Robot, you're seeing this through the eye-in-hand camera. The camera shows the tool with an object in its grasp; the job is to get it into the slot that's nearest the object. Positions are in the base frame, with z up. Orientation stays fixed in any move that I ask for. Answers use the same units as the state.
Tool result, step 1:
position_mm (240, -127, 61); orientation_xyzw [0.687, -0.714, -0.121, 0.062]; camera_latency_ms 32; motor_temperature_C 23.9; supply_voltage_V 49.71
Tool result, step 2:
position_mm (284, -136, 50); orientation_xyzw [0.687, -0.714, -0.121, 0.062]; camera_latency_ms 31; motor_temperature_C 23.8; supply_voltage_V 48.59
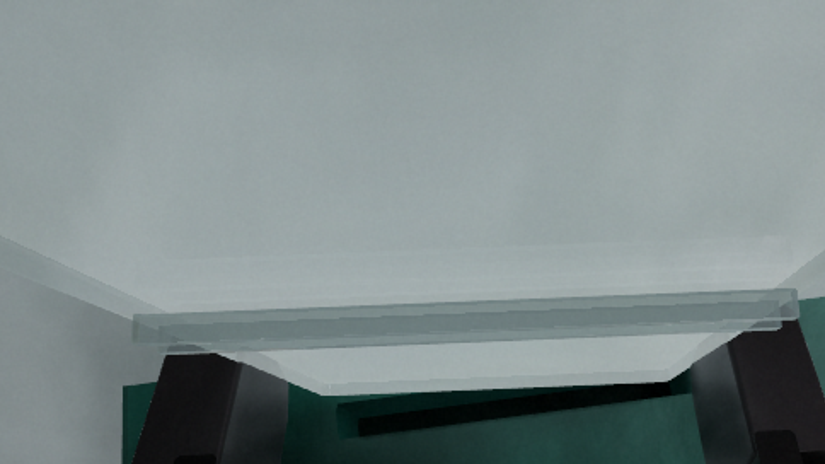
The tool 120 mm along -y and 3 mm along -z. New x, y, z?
(284, -256, 47)
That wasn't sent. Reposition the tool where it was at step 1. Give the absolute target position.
(240, -127, 61)
